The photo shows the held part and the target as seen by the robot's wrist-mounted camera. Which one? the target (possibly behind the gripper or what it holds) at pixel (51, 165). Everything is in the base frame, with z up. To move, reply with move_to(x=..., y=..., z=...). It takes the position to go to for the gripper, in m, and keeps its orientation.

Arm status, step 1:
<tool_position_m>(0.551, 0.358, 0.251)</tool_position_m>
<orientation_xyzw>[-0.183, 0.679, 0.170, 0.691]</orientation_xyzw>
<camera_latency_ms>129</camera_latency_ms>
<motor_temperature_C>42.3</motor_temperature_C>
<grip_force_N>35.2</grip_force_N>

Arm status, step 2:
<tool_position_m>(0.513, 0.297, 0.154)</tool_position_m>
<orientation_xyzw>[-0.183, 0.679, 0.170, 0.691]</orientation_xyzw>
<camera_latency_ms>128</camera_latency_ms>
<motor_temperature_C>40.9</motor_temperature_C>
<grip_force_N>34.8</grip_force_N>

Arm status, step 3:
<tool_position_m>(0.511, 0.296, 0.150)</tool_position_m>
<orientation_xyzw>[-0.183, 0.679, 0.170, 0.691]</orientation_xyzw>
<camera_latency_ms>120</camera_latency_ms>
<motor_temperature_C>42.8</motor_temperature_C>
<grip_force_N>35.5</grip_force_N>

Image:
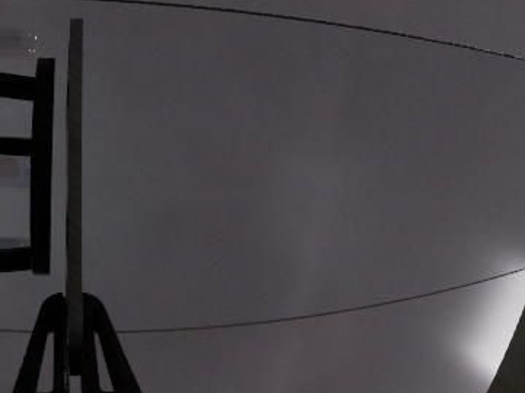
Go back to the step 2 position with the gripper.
move_to(x=0.513, y=0.297, z=0.154)
